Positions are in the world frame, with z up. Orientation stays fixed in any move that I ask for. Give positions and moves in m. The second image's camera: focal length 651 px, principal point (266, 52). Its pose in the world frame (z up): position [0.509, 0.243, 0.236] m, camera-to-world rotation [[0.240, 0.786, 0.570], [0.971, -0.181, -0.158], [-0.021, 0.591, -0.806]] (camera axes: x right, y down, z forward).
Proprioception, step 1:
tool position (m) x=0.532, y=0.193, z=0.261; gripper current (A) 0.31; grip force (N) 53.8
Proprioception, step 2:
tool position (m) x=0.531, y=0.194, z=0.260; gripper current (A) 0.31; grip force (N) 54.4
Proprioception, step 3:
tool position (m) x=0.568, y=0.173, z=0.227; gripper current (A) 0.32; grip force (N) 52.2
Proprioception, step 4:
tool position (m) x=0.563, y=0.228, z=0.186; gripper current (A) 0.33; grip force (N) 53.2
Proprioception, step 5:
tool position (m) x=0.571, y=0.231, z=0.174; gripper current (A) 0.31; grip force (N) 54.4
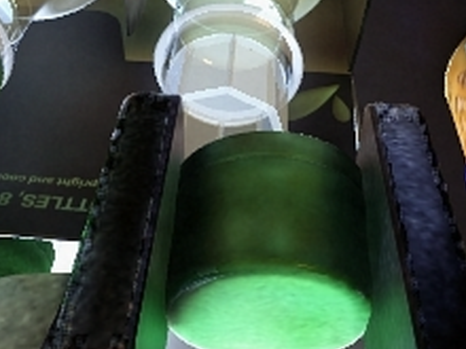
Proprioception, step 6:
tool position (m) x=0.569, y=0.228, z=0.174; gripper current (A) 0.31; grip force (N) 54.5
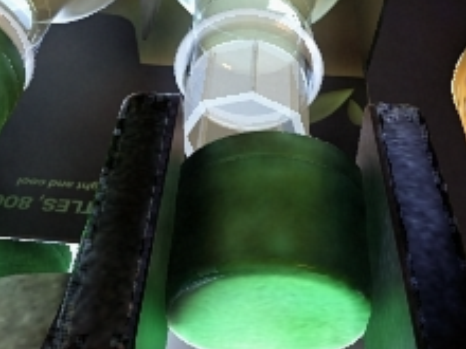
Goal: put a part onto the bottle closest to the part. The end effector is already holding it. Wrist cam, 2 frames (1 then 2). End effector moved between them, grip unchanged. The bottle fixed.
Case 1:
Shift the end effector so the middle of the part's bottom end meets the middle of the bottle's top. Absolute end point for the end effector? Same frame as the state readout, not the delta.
x=0.573, y=0.223, z=0.160
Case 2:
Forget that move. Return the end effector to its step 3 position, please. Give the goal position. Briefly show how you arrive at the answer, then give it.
Now at x=0.569, y=0.228, z=0.174
Move by x=-0.001, y=-0.055, z=0.053
x: 0.569 - 0.001 = 0.568
y: 0.228 - 0.055 = 0.173
z: 0.174 + 0.053 = 0.227
Answer: x=0.568, y=0.173, z=0.227
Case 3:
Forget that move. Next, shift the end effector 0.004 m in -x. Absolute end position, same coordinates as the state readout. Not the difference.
x=0.565, y=0.228, z=0.174
